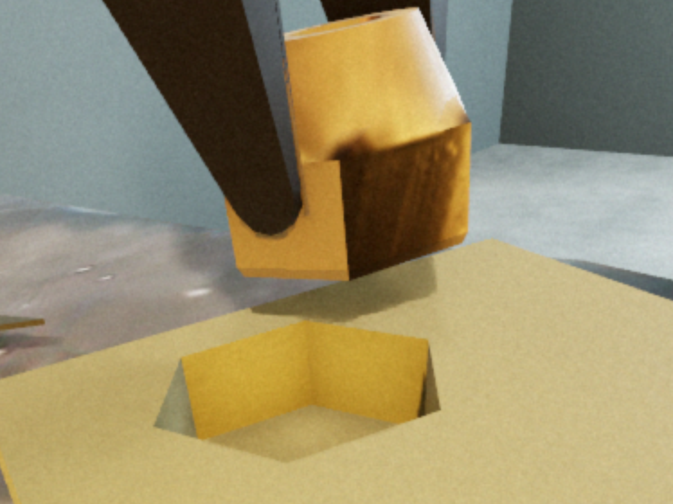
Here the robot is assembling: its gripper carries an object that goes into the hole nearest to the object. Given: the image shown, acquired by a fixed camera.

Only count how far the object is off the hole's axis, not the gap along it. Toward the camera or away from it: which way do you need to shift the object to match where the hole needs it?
Toward

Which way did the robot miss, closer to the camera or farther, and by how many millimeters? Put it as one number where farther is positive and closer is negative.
+15 mm

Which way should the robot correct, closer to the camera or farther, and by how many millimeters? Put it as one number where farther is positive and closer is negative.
-15 mm

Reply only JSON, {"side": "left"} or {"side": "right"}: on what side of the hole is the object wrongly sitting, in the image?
{"side": "right"}

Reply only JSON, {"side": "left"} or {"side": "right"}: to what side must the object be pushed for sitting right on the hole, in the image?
{"side": "left"}

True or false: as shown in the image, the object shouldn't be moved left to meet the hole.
False

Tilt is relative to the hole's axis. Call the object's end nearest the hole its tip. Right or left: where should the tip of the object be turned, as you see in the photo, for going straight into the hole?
left

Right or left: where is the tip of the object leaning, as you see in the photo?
right

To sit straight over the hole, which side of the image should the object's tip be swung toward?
Left

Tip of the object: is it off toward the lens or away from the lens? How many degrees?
Toward the lens, 2°
